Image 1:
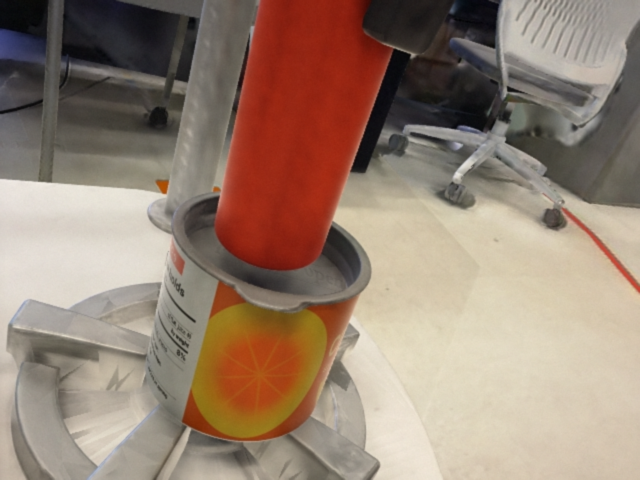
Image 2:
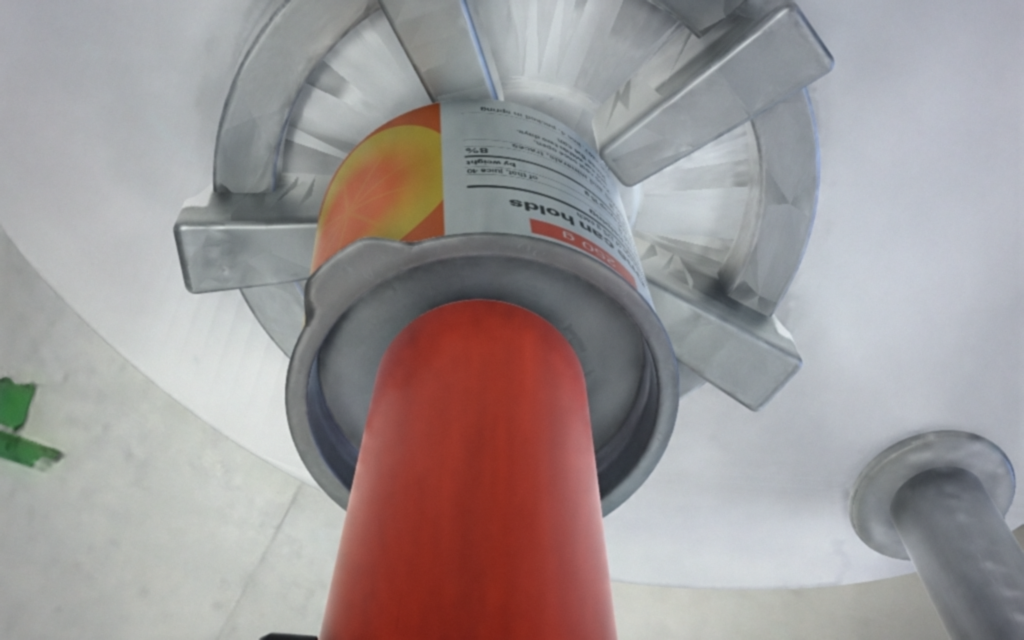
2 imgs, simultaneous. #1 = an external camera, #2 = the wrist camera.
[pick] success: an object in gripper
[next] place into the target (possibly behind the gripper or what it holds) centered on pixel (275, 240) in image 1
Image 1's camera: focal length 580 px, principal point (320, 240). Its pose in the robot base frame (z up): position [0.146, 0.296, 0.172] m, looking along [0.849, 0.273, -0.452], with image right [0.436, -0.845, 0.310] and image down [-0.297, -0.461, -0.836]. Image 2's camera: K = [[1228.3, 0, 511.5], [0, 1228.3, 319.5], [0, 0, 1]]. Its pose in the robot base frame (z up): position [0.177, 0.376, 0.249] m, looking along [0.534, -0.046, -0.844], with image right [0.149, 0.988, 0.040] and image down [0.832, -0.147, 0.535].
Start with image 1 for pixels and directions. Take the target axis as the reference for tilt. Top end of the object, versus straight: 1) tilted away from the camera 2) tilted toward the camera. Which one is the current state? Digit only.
2
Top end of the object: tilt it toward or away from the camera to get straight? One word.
away
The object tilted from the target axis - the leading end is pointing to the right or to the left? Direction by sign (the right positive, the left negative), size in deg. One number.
2
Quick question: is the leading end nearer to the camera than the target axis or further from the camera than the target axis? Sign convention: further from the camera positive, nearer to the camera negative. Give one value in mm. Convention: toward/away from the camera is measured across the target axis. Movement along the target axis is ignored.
-4.9
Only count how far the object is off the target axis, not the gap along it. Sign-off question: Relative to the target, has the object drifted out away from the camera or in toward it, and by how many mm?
In toward the camera, 4.9 mm
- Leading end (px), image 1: (268, 237)
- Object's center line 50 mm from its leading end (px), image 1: (309, 88)
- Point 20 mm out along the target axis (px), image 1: (293, 186)
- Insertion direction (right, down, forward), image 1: [-0.31, 0.84, 0.45]
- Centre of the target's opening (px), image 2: (484, 406)
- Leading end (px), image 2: (480, 391)
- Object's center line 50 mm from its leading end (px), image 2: (472, 580)
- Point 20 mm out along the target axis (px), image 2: (486, 483)
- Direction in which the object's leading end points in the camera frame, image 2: [0.00, -0.43, 0.90]
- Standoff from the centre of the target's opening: 3.0 mm
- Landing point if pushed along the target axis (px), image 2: (480, 380)
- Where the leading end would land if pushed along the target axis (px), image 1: (265, 245)
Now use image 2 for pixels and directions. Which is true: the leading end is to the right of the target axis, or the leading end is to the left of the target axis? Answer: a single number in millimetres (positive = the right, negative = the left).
-0.5
